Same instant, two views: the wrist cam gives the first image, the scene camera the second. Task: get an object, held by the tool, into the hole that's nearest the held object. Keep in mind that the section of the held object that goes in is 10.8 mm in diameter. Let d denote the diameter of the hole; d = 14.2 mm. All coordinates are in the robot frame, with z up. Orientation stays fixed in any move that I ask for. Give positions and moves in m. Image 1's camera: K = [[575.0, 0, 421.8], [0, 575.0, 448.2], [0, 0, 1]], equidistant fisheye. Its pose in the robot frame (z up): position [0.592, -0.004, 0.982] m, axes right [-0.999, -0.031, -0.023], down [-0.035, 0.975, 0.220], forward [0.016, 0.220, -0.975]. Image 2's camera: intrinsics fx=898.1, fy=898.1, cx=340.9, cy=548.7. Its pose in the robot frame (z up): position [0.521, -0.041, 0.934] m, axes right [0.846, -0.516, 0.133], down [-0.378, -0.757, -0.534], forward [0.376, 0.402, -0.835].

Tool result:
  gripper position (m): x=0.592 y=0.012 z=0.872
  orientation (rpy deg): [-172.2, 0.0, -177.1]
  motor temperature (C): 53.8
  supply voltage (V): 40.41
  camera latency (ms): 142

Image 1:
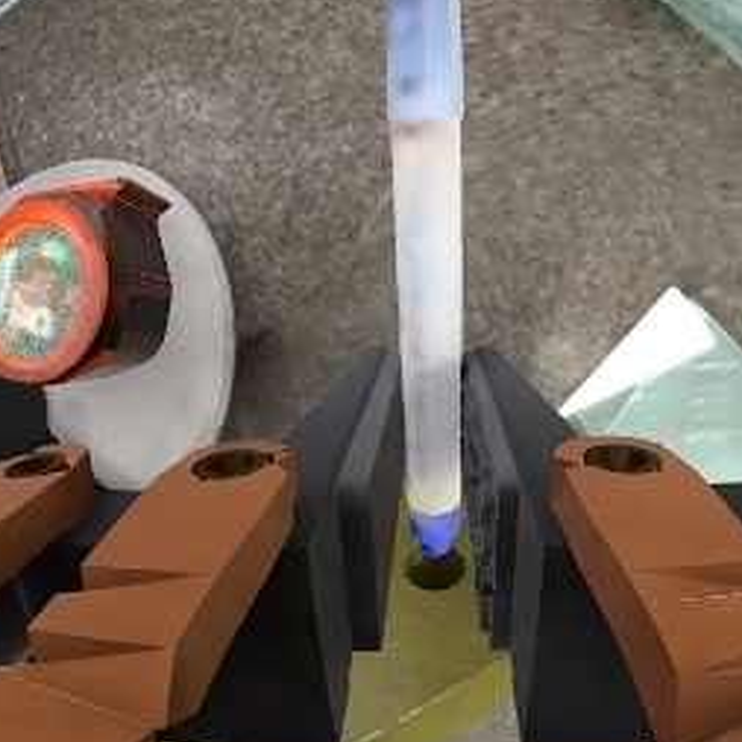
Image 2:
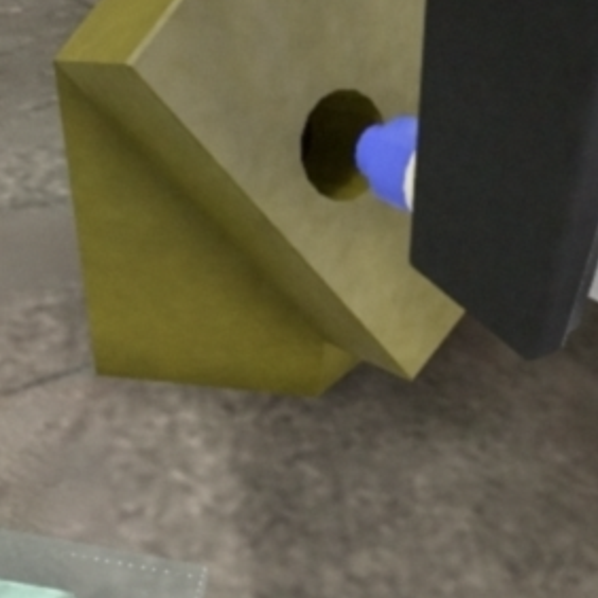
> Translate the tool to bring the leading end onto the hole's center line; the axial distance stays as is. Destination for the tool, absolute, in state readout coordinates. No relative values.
x=0.592 y=0.012 z=0.872
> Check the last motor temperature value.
53.8 C
